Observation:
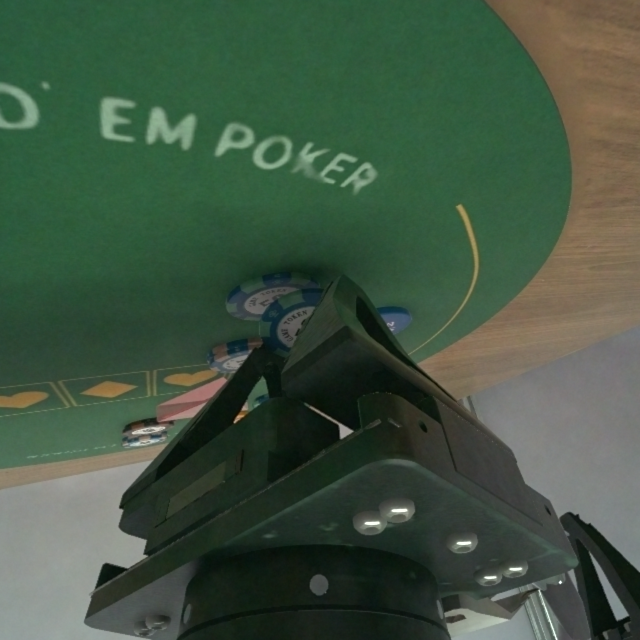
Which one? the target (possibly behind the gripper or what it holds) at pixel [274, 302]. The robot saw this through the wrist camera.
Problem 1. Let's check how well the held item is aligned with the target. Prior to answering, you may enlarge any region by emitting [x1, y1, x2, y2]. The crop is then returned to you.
[130, 120, 430, 420]
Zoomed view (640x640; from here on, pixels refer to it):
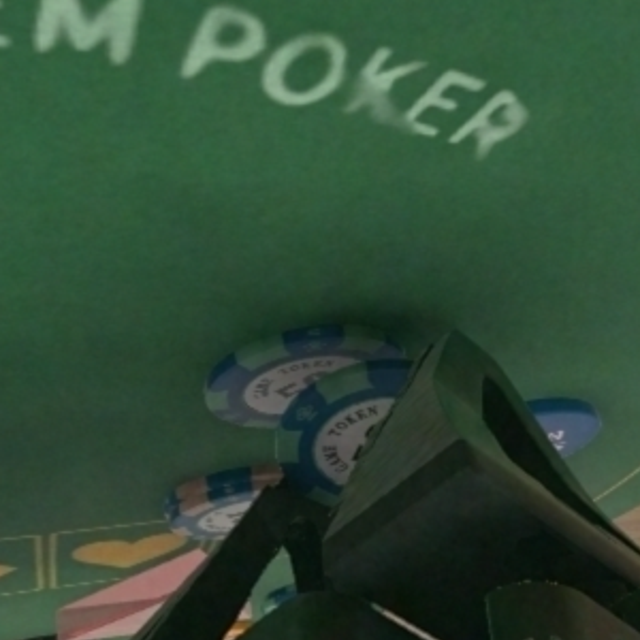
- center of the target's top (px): [308, 388]

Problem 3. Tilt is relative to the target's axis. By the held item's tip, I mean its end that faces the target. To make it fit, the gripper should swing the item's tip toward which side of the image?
Left

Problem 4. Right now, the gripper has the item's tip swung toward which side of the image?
Right
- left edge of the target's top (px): [207, 410]
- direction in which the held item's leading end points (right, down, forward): [-0.15, -0.72, 0.68]

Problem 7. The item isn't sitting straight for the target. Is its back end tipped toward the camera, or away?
Toward
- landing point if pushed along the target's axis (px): [366, 374]
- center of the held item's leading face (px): [380, 434]
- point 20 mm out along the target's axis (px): [328, 483]
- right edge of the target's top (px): [408, 366]
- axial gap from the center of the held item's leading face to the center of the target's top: 12.8 mm
